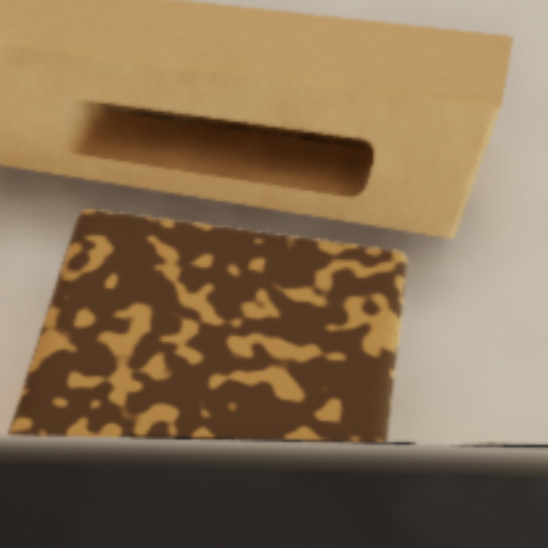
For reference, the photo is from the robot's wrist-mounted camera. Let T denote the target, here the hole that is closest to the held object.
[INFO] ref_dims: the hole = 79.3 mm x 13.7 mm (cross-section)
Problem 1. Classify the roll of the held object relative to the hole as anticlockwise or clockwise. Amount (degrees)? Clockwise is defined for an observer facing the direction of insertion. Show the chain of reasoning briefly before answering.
Across its leading end, its midline runs from [82, 220] to [402, 265]
Matched to the hole, that would run from [83, 226] to [404, 259]
So it's rolled about 3° clockwise
=> Clockwise, 3°
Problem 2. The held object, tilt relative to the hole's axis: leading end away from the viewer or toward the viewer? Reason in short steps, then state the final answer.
Leading end at [238, 242]
50 mm back along its center line: [200, 414]
If it were straight, that would be at [178, 373]
The difference has a component of 31.0 px away from the viewer
At about 3.73 px/mm, that's 31.0 / 3.73 = 8.3 mm
Its back end leans asin(8.3 / 50) = 10° that way, so its leading end points toward the viewer
=> Toward
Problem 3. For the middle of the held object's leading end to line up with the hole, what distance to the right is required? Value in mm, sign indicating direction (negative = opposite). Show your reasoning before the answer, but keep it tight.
Leading end at [238, 242], hole at [210, 147]
Gap along the axis ≈ 26.3 mm
Pushed straight in, it lands at [264, 187]
Its miss has a component of 66.1 px to the right
Scale that way ≈ 3.98 px/mm
Offset = 66.1 / 3.98 = 16.6 mm
=> -16.6
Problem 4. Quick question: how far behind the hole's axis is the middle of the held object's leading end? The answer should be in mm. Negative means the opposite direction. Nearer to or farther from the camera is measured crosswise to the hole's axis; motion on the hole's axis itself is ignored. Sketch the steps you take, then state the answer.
Leading end at [238, 242], hole at [210, 147]
Gap along the axis ≈ 26.3 mm
Pushed straight in, it lands at [264, 187]
Its miss has a component of 7.9 px away from the viewer
Scale that way ≈ 4.01 px/mm
Offset = 7.9 / 4.01 = 2.0 mm
=> 2.0
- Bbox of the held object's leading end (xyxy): [81, 202, 409, 282]
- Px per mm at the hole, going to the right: 4.0
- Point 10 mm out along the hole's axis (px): [199, 166]
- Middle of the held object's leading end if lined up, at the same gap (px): [180, 200]
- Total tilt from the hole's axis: 14°
